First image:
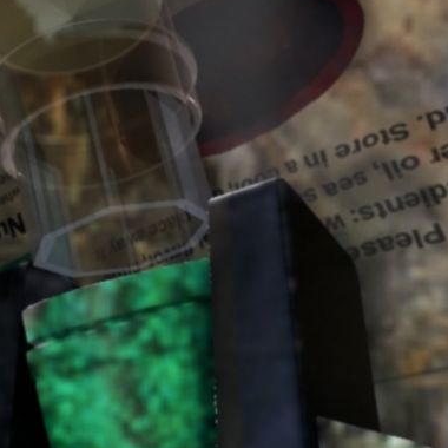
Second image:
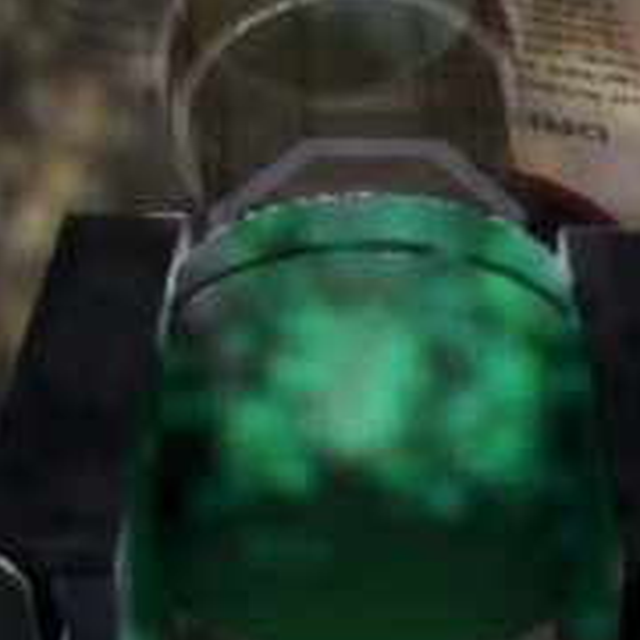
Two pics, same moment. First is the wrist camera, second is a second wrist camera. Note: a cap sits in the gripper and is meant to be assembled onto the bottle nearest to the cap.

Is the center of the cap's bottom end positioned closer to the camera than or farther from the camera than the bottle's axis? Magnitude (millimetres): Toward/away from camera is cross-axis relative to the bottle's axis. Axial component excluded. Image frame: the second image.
0.0 mm
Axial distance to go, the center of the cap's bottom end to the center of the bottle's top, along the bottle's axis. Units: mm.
5.1 mm
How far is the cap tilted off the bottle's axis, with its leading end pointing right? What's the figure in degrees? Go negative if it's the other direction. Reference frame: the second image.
7
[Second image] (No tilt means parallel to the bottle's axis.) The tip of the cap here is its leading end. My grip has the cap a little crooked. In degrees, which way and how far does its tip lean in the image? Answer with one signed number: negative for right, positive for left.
-7°
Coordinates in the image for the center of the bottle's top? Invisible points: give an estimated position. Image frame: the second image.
(363, 260)
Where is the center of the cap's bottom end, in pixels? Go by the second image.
(373, 318)
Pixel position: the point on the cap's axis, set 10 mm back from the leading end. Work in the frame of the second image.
(370, 463)
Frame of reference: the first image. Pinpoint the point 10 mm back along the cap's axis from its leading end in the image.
(159, 377)
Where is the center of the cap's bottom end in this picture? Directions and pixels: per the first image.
(136, 284)
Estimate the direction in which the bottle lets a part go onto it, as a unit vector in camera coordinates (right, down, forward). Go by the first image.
[-0.21, -0.91, 0.36]
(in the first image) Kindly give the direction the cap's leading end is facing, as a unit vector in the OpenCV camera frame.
[-0.24, -0.96, 0.15]
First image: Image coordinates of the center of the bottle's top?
(124, 242)
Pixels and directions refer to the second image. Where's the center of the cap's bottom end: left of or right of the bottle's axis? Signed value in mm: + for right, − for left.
0.1
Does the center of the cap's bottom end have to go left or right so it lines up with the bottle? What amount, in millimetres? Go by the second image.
0.1 mm left
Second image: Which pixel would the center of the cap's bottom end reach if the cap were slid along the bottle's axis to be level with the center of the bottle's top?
(366, 260)
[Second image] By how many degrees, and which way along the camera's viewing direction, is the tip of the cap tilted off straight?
11° toward the camera
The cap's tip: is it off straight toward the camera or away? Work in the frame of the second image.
Toward, by 11°.
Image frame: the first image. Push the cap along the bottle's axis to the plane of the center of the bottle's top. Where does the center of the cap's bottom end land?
(126, 241)
